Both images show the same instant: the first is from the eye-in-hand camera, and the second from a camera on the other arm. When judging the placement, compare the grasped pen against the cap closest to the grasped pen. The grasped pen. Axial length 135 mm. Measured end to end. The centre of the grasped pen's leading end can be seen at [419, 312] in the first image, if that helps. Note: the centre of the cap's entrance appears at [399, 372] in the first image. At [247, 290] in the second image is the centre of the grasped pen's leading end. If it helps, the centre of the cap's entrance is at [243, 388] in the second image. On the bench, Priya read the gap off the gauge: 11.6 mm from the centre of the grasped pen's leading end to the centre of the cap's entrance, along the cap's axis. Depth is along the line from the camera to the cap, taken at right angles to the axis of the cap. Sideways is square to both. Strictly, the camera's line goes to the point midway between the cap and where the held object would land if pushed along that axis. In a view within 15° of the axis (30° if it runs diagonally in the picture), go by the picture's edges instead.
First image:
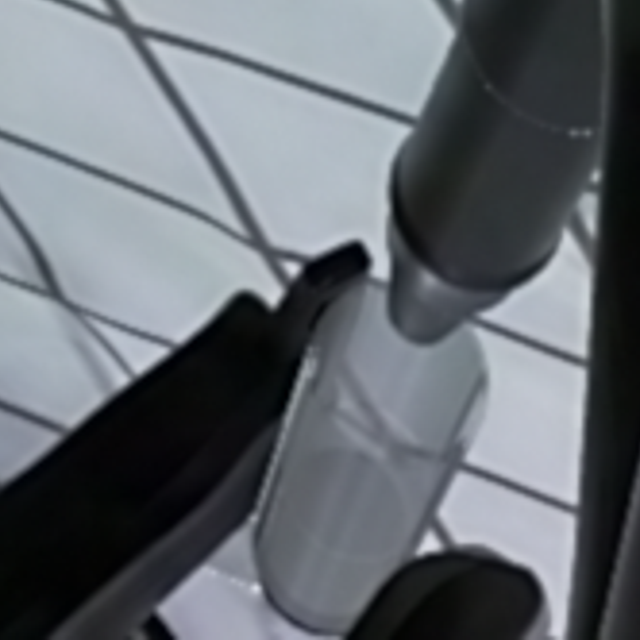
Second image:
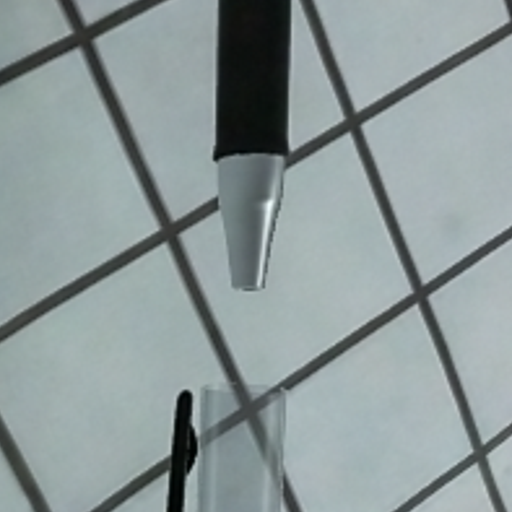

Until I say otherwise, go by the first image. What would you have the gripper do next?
Swing the grasped pen's rear end 4 deg nearer to the camera, pivoting on its leading end. Then slide it straight in.
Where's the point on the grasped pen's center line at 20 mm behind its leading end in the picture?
[492, 168]
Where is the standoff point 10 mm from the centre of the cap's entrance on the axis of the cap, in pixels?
[421, 319]
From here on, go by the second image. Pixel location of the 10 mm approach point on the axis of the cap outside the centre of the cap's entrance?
[247, 303]
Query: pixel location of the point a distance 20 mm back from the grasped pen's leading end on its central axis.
[251, 119]
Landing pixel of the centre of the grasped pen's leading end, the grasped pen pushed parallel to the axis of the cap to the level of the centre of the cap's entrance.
[243, 388]
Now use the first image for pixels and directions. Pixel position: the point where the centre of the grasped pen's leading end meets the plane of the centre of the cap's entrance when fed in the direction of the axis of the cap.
[394, 374]
